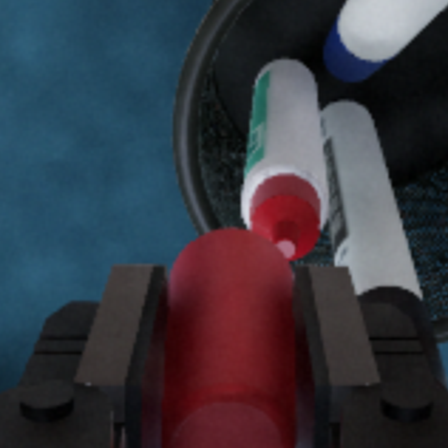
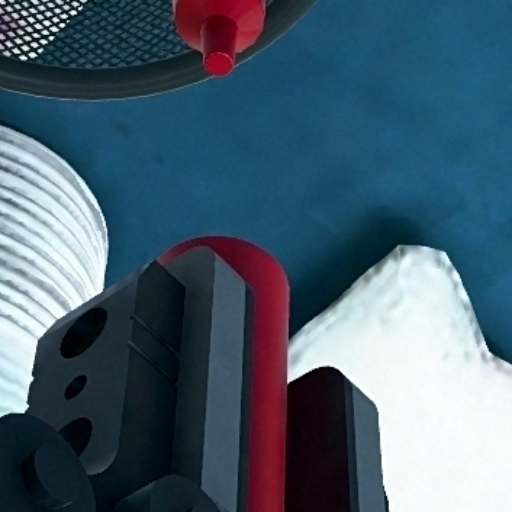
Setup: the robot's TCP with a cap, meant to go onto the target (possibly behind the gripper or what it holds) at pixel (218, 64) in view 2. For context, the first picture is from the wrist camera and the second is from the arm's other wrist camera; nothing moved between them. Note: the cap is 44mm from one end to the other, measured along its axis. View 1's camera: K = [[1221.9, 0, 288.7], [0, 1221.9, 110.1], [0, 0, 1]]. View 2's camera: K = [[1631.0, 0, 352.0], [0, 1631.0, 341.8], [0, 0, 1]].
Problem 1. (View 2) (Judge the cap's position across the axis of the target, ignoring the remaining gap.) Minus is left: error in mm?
1.0 mm
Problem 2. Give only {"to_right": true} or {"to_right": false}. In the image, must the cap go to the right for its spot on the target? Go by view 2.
{"to_right": false}
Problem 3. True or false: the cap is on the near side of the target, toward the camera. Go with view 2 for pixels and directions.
False
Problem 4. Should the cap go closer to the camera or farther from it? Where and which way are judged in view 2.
Closer
